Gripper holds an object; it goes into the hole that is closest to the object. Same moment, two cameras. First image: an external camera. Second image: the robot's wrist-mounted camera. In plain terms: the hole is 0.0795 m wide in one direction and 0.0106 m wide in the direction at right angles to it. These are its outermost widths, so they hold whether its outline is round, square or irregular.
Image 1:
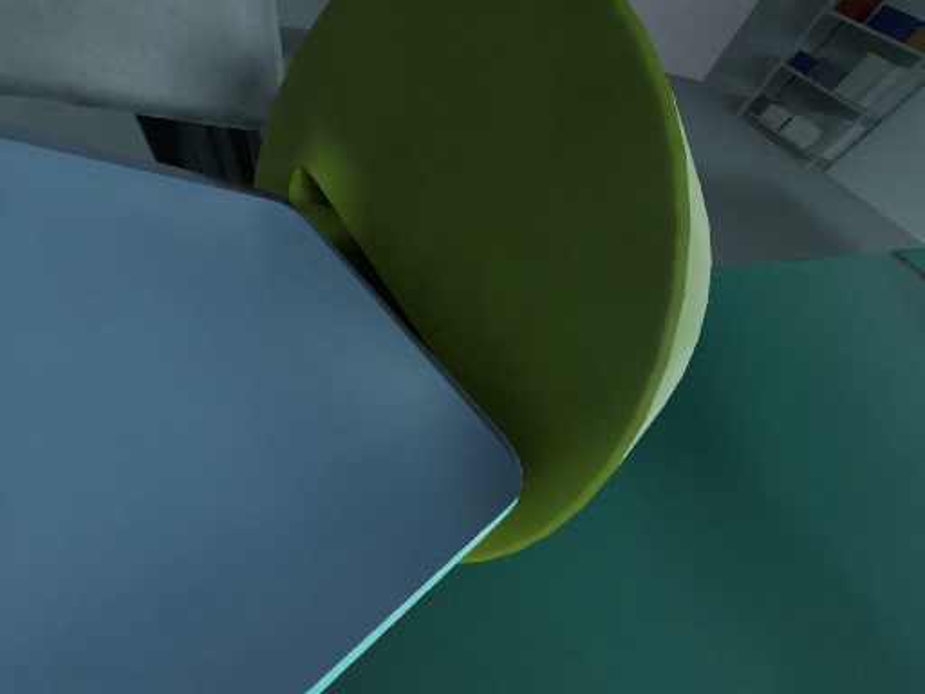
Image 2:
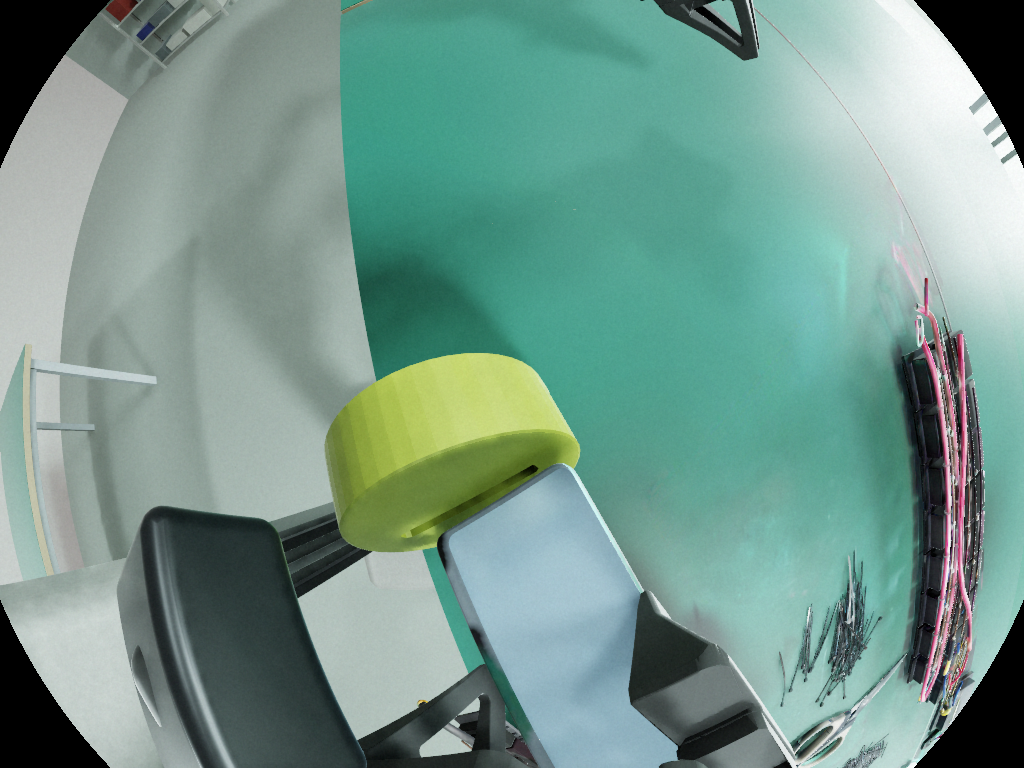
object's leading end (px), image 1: [379, 314]
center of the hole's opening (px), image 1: [360, 279]
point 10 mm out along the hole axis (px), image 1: [318, 276]
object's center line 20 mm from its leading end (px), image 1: [262, 317]
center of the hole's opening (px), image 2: [466, 505]
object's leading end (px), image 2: [495, 502]
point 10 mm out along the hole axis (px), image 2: [473, 523]
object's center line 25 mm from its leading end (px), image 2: [518, 550]
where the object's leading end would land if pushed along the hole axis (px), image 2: [489, 487]
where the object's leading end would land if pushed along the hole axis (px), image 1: [410, 313]
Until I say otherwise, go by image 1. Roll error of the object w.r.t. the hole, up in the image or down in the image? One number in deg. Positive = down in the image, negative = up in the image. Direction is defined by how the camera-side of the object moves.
-8
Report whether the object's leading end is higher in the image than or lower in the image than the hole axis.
lower
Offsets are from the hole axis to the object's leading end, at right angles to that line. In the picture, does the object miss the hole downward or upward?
It misses downward in the picture.
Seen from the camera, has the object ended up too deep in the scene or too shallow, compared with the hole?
Too shallow
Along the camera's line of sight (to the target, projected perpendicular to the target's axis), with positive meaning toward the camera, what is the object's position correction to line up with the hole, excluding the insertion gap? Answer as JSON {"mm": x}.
{"mm": -16.5}
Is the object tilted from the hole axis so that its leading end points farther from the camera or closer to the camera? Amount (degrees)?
1° farther
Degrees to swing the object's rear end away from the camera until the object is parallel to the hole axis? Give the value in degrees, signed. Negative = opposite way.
1
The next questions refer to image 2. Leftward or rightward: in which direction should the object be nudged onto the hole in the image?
Leftward
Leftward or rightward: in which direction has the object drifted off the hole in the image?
Rightward
